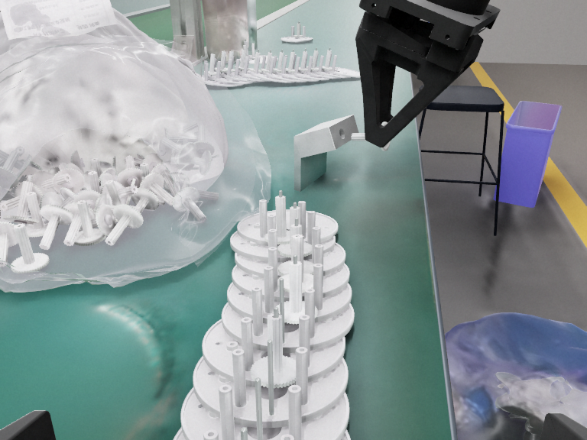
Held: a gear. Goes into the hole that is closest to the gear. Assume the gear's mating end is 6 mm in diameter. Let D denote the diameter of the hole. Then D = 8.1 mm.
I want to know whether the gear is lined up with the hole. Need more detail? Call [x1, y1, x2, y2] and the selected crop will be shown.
[290, 80, 390, 180]
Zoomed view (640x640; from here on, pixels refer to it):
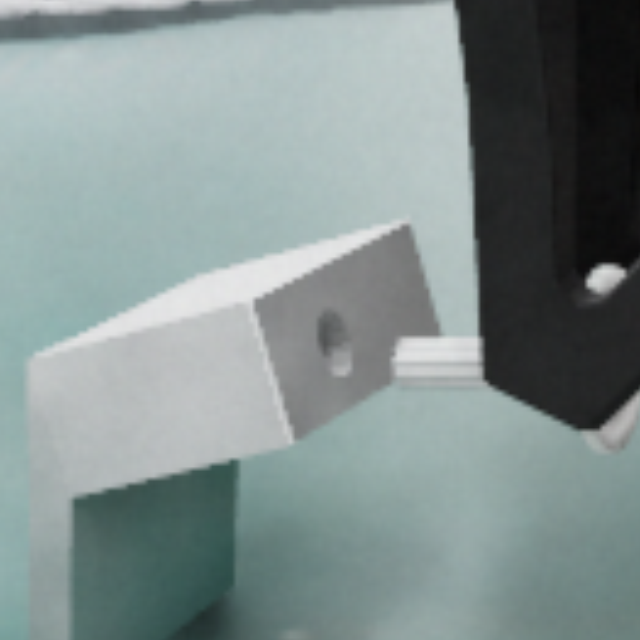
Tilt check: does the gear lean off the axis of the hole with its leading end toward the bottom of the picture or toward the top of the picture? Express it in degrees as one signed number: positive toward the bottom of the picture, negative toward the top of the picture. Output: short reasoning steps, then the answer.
Leading end at (402, 364)
10 mm back along its center line: (482, 362)
If it were straight, that would be at (479, 345)
The difference has a component of 17.9 px toward the bottom of the picture
At about 8.74 px/mm, that's 17.9 / 8.74 = 2.0 mm
Its tail end leans asin(2.0 / 10) = 12° that way, so its leading end points toward the top of the picture
Answer: -12
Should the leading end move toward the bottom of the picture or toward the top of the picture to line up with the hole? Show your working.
Leading end at (402, 364), hole at (335, 342)
Gap along the axis ≈ 7.2 mm
Pushed straight in, it lands at (348, 377)
Its miss has a component of 37.0 px toward the bottom of the picture
Scale that way ≈ 8.56 px/mm
Offset = 37.0 / 8.56 = 4.3 mm
Answer: up
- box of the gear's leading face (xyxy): [392, 338, 412, 389]
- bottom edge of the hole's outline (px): (343, 377)
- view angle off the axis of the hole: 64°
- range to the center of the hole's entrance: 39.2 cm
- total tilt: 12°
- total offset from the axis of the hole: 4.5 mm
